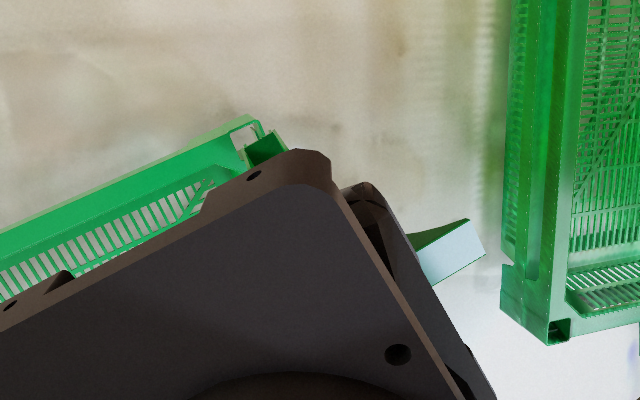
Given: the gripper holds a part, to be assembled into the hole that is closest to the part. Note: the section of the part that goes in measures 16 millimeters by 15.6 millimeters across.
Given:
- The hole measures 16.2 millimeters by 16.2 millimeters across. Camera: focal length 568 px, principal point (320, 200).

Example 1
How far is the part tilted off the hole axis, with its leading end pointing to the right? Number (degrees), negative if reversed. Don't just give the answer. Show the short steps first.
Leading end at (264, 150)
10 mm back along its center line: (266, 154)
If it were straight, that would be at (268, 153)
The difference has a component of 1.5 px to the left
At about 2.02 px/mm, that's 1.5 / 2.02 = 0.7 mm
Its tail end leans asin(0.7 / 10) = 4° that way, so its leading end points to the right
So: 4

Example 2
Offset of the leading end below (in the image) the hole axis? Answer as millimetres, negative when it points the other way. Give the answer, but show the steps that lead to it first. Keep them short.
Leading end at (264, 150), hole at (249, 141)
Gap along the axis ≈ 16.8 mm
Pushed straight in, it lands at (258, 144)
Its miss has a component of 3.0 px toward the bottom of the picture
Scale that way ≈ 1.87 px/mm
Offset = 3.0 / 1.87 = 1.6 mm
So: 1.6

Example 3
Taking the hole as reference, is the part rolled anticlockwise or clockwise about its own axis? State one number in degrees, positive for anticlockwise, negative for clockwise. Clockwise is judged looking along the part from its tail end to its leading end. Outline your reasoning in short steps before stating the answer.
Across its leading end, its midline runs from (251, 157) to (277, 142)
Matched to the hole, that would run from (250, 156) to (278, 144)
So it's rolled about 7° anticlockwise
So: 7

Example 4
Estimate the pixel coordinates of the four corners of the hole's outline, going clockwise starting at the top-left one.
(228, 134), (257, 121), (268, 149), (241, 161)

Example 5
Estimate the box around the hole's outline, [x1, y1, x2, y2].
[228, 121, 268, 161]

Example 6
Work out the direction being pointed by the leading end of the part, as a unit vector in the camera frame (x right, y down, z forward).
[-0.21, -0.31, 0.93]

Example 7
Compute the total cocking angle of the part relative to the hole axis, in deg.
5°
